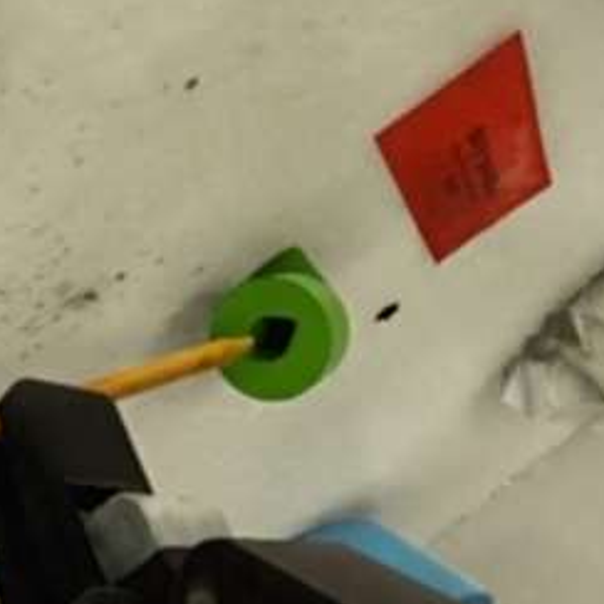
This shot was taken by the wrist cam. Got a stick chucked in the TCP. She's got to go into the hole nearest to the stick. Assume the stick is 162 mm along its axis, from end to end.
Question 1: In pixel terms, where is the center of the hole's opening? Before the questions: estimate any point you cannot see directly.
(268, 339)
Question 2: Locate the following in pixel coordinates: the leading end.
(239, 346)
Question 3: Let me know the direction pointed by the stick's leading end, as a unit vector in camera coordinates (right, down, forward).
[0.48, -0.08, 0.87]
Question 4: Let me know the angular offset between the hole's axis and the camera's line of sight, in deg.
15°
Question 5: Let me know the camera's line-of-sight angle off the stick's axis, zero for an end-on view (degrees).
27°
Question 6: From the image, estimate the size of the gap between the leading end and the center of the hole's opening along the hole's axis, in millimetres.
10.7 mm
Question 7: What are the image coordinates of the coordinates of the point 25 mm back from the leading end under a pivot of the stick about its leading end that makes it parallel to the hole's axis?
(208, 357)
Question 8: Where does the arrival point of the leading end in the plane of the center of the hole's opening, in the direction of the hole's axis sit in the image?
(250, 343)
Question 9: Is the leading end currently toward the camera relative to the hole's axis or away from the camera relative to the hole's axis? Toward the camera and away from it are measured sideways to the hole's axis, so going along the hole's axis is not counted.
Away
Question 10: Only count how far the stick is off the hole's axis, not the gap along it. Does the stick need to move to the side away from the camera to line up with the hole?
No
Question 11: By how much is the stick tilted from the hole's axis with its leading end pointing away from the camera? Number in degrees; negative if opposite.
-10
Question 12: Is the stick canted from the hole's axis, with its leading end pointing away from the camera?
No
